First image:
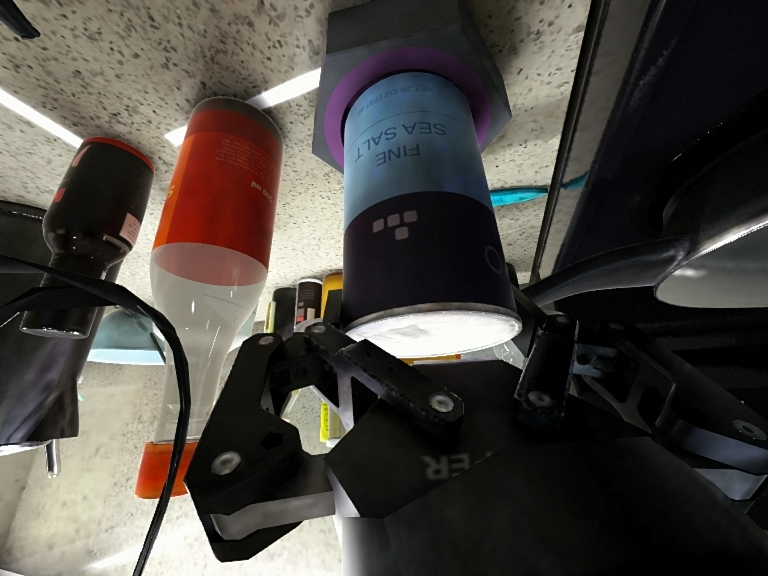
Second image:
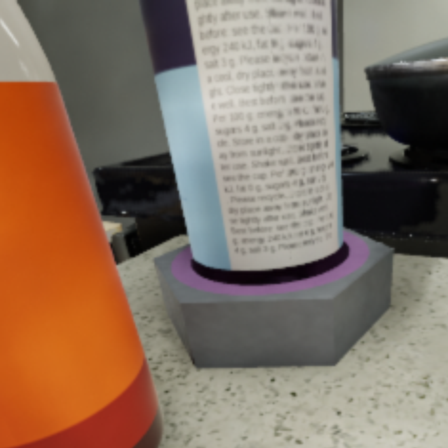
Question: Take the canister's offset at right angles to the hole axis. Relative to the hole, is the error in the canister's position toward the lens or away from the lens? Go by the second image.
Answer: Away from the lens

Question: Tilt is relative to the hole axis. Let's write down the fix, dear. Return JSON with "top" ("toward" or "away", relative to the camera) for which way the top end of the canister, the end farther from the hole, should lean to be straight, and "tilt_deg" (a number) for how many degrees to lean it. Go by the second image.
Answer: {"top": "toward", "tilt_deg": 3}
